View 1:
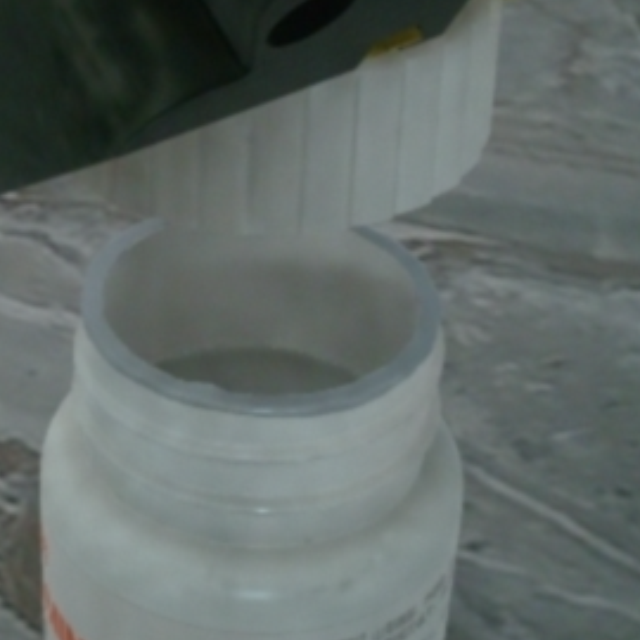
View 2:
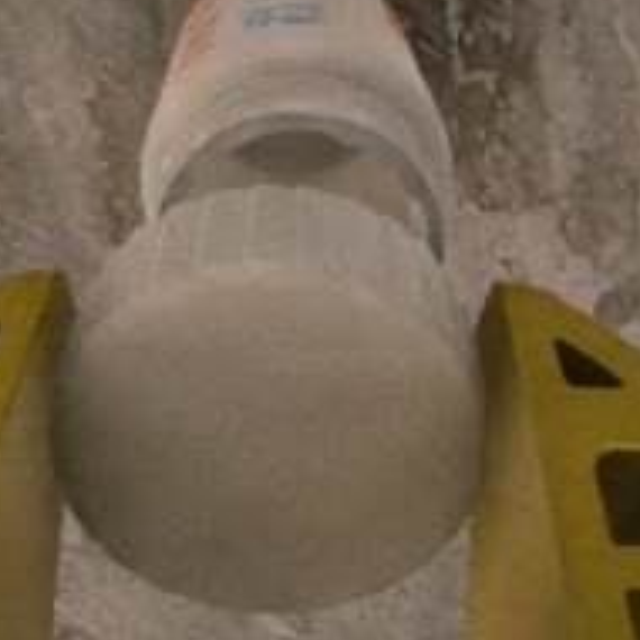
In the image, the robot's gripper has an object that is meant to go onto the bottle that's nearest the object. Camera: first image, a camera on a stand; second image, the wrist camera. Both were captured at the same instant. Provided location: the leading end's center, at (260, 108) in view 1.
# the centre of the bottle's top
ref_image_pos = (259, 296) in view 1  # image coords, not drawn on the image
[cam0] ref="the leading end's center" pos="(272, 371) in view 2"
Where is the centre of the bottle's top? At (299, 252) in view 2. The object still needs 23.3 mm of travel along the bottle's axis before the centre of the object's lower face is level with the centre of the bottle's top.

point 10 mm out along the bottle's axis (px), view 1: (264, 210)
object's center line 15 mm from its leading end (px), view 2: (267, 461)
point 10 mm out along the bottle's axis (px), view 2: (300, 292)
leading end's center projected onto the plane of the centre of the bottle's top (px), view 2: (275, 266)
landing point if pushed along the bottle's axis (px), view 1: (249, 315)
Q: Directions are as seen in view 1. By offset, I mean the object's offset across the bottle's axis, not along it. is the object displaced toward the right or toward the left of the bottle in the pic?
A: toward the left
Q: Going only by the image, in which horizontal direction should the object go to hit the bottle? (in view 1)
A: Rightward
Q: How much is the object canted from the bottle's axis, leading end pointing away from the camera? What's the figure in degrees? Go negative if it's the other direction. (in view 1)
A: 1
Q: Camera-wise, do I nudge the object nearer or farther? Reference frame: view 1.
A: farther
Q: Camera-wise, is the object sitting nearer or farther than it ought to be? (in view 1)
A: nearer
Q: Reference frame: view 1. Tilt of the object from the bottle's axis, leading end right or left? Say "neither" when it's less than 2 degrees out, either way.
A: neither
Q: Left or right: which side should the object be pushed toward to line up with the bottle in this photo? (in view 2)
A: right
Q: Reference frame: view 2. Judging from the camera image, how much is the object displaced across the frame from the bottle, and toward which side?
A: 3 mm toward the left
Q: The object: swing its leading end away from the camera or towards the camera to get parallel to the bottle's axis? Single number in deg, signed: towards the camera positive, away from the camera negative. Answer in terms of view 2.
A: 0
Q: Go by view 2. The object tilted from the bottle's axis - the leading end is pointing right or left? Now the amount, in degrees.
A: right, 1 degree
